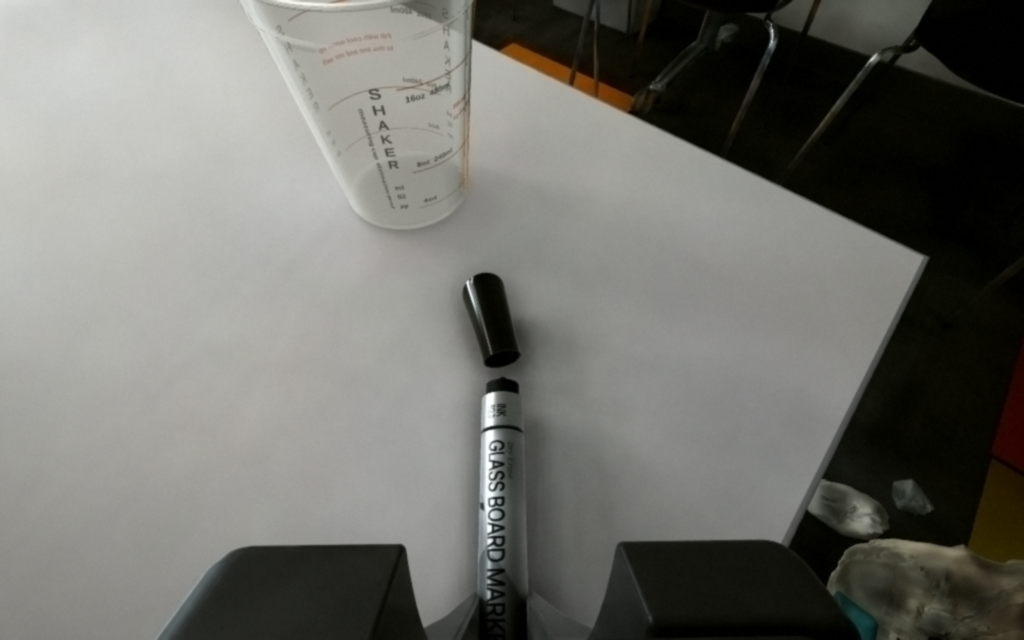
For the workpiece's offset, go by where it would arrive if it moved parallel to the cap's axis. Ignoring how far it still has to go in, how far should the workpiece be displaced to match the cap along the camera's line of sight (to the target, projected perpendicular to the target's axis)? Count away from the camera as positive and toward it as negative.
+2.9 mm
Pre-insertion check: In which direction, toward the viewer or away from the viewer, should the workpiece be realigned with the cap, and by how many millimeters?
Away from the viewer, 2.9 mm
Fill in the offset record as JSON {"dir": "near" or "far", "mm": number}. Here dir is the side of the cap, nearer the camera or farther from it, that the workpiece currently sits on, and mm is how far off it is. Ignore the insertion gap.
{"dir": "near", "mm": 2.9}
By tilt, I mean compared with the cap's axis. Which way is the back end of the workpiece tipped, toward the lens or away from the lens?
Toward the lens
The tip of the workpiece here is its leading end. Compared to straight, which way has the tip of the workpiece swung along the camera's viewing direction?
Away from the camera
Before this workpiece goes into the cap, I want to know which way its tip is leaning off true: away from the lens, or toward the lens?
Away from the lens
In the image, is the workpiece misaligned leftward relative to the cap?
Yes
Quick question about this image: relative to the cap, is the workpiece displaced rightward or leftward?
It's displaced leftward.
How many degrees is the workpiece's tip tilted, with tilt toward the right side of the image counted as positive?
13°
